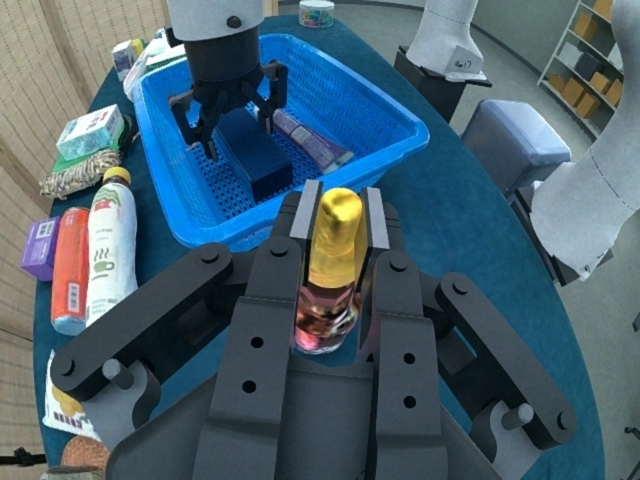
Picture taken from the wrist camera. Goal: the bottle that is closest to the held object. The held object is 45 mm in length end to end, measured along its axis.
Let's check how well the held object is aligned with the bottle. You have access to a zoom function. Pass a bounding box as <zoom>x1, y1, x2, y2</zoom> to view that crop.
<zoom>250, 150, 400, 300</zoom>
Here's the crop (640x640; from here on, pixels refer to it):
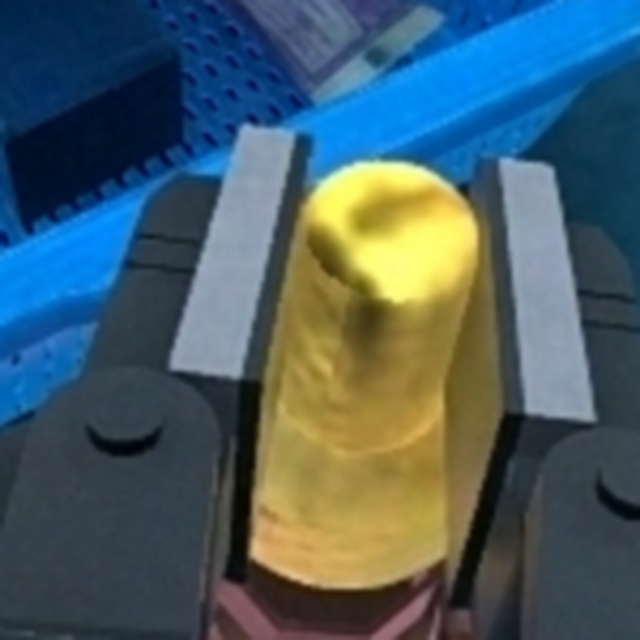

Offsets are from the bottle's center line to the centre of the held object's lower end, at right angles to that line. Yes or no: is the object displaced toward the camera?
No

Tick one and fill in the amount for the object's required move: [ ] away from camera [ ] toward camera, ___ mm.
Toward camera, 4.9 mm

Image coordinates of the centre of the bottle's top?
(330, 530)

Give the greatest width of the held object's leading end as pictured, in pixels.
294 px

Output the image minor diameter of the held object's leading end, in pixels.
264 px

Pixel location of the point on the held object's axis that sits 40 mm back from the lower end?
(384, 260)

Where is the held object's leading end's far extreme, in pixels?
(368, 329)

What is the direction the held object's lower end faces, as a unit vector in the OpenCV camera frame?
[-0.06, 0.48, 0.87]

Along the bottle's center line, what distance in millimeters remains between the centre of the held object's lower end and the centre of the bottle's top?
12.4 mm

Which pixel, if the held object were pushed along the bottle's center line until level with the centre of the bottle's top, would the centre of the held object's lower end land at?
(334, 494)
